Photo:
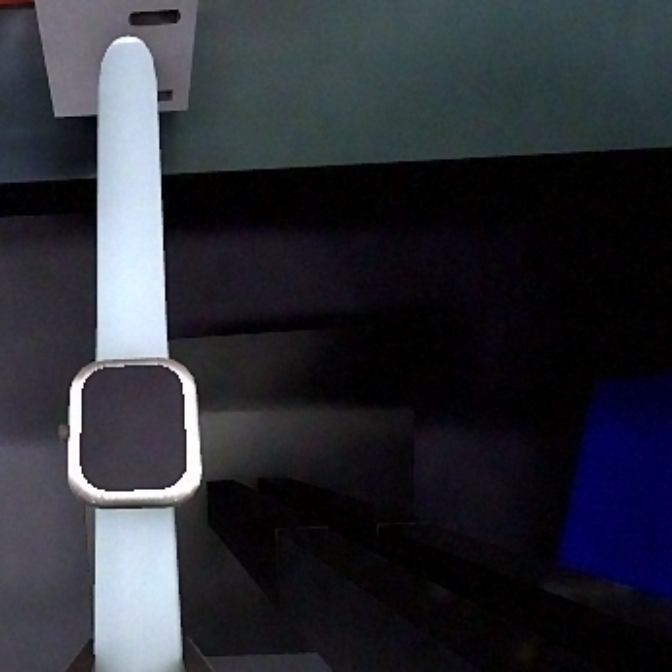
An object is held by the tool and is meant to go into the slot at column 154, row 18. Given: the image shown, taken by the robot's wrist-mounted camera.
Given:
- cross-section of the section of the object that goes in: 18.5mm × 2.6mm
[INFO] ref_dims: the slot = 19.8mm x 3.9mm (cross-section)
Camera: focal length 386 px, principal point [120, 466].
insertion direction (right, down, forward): [0.00, -0.95, 0.32]
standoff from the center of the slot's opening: 13.0 mm
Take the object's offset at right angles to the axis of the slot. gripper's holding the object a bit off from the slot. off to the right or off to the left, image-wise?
to the left
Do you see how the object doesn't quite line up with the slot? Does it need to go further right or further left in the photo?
It needs to go further right.
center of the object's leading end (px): [126, 40]
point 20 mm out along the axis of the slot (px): [156, 50]
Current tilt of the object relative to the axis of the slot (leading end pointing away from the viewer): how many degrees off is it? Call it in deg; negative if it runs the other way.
-4
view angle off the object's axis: 28°
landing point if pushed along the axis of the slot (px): [126, 20]
